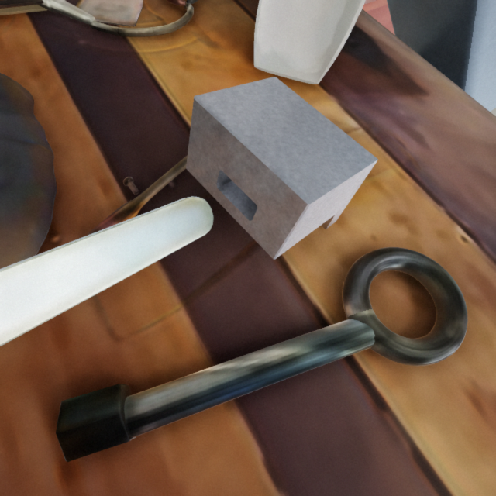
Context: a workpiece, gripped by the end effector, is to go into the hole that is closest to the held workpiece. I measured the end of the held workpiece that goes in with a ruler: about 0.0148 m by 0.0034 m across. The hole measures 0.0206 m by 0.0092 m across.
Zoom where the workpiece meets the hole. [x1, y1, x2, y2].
[10, 50, 260, 300]
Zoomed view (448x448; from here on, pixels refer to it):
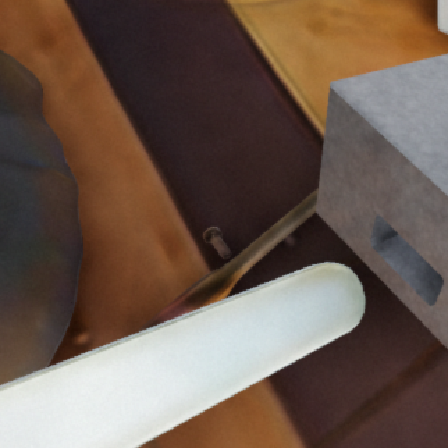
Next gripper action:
Turn the workpiece 39° counterclockwise, as seen from its back end. Then slide it straight in.
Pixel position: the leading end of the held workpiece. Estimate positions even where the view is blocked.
[358, 286]
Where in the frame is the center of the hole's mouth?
[405, 261]
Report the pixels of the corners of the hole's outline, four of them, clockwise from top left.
[376, 212], [445, 280], [432, 309], [369, 244]
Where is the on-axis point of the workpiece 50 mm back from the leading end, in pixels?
[80, 417]
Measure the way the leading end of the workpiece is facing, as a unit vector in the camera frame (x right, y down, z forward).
[0.72, -0.44, 0.54]
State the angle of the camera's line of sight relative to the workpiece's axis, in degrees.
61°
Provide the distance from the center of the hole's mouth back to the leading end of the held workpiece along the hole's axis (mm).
12.2 mm
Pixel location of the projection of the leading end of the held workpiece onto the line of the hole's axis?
[358, 284]
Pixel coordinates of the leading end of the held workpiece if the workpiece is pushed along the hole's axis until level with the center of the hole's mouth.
[404, 262]
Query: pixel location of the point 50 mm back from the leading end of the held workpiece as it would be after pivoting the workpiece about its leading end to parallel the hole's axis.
[86, 426]
